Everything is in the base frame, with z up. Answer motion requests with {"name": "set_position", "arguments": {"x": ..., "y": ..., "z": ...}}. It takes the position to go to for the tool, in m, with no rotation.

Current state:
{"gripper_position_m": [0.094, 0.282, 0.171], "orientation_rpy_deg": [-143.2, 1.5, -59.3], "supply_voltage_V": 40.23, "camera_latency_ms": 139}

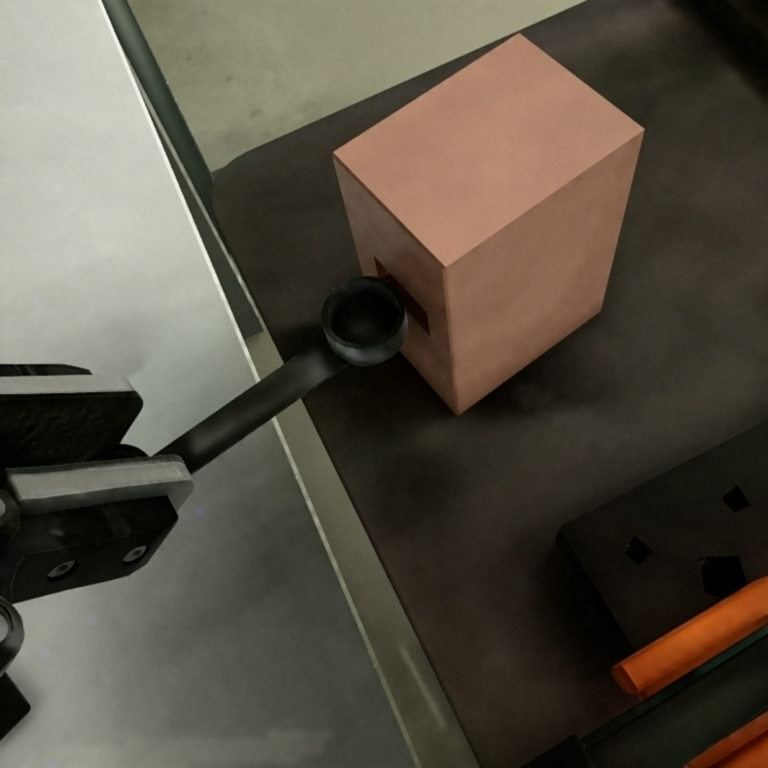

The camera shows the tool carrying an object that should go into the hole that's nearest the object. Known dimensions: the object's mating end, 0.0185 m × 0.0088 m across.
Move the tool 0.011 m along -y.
{"name": "set_position", "arguments": {"x": 0.094, "y": 0.271, "z": 0.171}}
